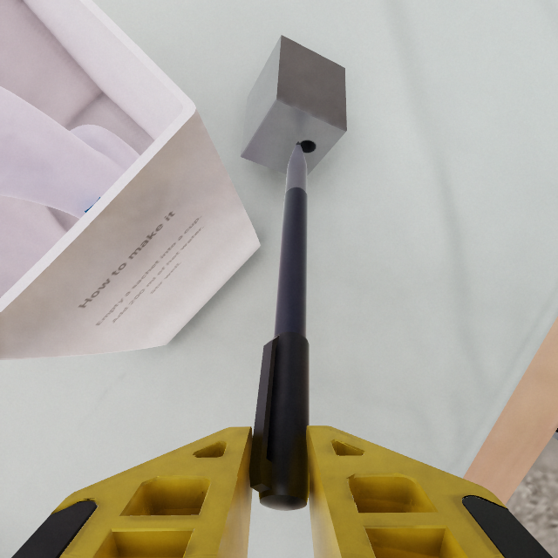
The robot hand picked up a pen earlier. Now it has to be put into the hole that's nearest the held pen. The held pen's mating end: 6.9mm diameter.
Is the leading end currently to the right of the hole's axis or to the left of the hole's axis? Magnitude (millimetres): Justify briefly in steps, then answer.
Leading end at (298, 142), hole at (307, 146)
Gap along the axis ≈ 2.9 mm
Pushed straight in, it lands at (298, 137)
Its miss has a component of 9.1 px to the left
Scale that way ≈ 2.23 px/mm
Offset = 9.1 / 2.23 = 4.1 mm
=> 4.1 mm left

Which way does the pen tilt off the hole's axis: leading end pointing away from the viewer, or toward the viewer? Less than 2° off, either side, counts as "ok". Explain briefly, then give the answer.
If it were straight, the pen would be seen about 45° from end-on
It's seen about 28° from end-on
Its tail end leans 45 - 28 = 17° toward the viewer, so its leading end points away from the viewer
=> away

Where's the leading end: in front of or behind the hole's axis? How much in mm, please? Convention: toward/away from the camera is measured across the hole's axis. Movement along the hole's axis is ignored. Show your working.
Leading end at (298, 142), hole at (307, 146)
Gap along the axis ≈ 2.9 mm
Pushed straight in, it lands at (298, 137)
Its miss has a component of 9.2 px toward the viewer
Scale that way ≈ 1.64 px/mm
Offset = 9.2 / 1.64 = 5.6 mm
=> 5.6 mm in front

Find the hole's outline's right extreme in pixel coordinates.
(315, 146)

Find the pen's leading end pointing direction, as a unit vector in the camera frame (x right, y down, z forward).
[0.06, -0.71, 0.70]
